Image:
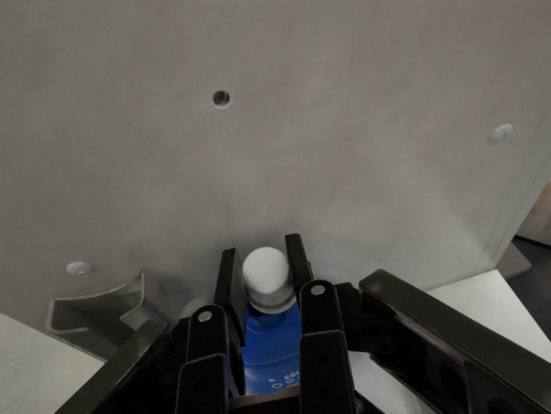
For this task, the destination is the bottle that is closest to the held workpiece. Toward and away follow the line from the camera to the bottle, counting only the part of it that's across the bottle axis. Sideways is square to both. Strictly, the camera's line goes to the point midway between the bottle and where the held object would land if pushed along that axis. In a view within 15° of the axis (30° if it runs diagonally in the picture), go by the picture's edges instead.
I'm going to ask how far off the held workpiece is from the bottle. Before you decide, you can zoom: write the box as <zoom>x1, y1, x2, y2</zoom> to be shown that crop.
<zoom>240, 230, 380, 370</zoom>
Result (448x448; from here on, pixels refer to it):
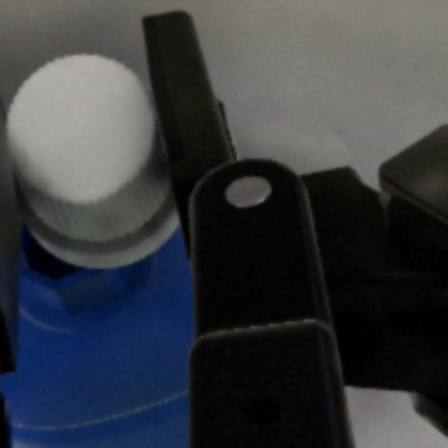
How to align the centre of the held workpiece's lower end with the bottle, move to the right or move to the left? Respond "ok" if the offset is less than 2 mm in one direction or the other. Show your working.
Leading end at [102, 179], bottle at [62, 224]
Gap along the axis ≈ 11.2 mm
Pushed straight on, it lands at [117, 211]
Its miss has a component of 55.4 px to the right
Scale that way ≈ 6.76 px/mm
Offset = 55.4 / 6.76 = 8.2 mm
Final answer: left
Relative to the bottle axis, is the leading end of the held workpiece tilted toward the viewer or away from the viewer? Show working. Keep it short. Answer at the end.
If it were straight, the held workpiece would be seen about 28° from end-on
It's seen about 19° from end-on
Its rear end leans 28 - 19 = 9° toward the viewer, so its leading end points away from the viewer
Final answer: away
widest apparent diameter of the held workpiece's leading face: 177 px
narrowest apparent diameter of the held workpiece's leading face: 172 px
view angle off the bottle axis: 27°
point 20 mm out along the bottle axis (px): [29, 165]
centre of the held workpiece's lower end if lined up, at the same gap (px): [44, 193]
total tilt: 9°
